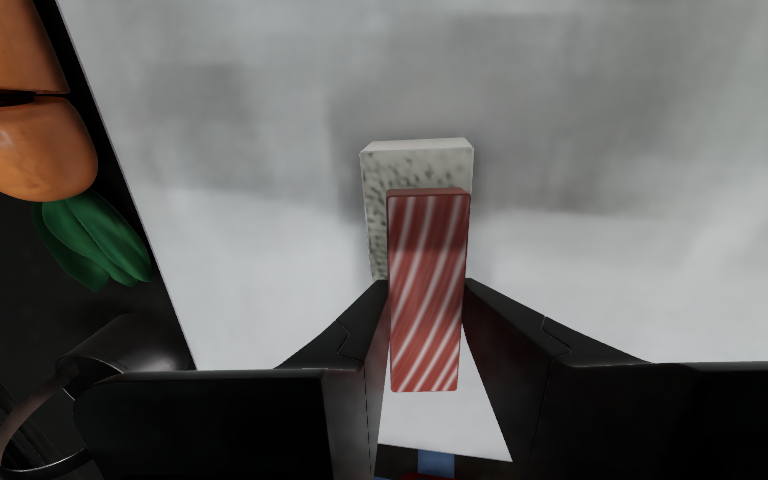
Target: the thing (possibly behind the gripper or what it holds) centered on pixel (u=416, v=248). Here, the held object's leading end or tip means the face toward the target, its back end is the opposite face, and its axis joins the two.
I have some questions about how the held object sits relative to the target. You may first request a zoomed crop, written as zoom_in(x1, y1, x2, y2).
zoom_in(160, 0, 610, 450)
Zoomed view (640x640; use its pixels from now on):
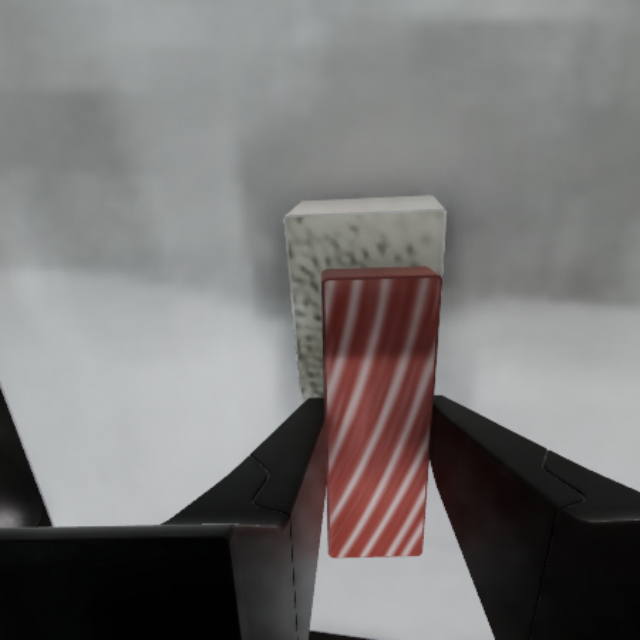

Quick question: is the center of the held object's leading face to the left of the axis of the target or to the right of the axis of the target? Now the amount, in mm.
Right, 2.5 mm

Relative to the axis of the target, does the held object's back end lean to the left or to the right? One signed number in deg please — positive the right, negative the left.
8

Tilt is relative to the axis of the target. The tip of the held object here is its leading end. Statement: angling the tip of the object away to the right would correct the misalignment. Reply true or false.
true

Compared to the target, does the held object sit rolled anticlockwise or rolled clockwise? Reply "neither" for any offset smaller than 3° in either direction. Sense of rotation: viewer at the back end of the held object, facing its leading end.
neither

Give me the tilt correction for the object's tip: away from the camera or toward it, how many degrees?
Toward the camera, 6°

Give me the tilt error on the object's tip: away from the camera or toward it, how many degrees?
Away from the camera, 6°

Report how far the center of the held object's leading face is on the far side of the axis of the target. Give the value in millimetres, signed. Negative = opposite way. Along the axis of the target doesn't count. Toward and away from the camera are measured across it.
14.0

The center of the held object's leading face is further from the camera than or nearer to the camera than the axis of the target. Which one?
Further
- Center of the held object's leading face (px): [372, 412]
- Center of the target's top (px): [364, 353]
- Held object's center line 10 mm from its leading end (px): [378, 433]
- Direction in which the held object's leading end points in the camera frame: [0.00, -0.34, 0.94]
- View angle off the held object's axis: 30°
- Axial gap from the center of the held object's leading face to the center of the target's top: 5.7 mm
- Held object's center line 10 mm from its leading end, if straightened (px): [372, 436]
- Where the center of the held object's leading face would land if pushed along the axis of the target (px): [372, 399]
